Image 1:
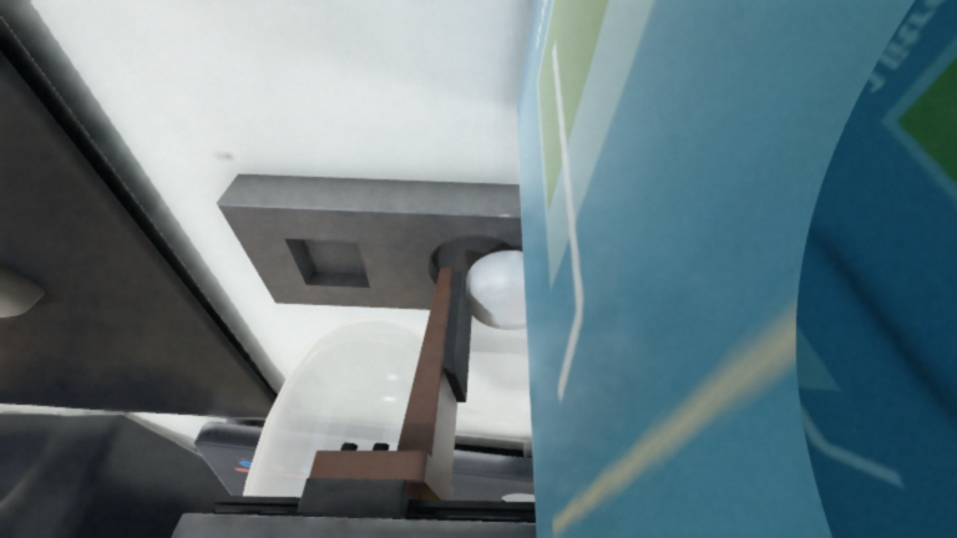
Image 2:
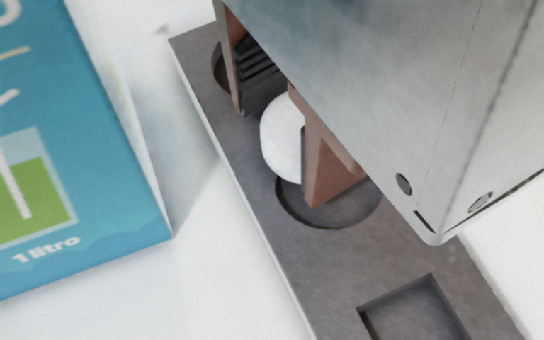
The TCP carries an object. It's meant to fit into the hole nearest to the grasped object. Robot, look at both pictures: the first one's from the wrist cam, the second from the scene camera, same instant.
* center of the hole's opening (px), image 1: [476, 270]
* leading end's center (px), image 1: [510, 280]
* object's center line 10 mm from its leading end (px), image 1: [510, 302]
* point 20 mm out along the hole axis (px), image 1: [474, 314]
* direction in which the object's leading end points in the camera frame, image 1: [0.05, -0.74, 0.67]
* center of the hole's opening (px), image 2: [329, 178]
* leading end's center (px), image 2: [309, 143]
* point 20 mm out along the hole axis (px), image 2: [329, 147]
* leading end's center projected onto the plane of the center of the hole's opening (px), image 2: [309, 151]
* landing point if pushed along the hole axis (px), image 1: [510, 270]
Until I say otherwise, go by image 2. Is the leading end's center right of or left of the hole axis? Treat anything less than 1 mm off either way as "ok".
left
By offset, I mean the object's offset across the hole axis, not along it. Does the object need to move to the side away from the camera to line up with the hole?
No
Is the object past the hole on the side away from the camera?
Yes
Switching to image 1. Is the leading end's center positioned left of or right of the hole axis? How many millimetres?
right, 12.5 mm
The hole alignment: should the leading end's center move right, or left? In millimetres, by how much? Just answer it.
left, 12.5 mm
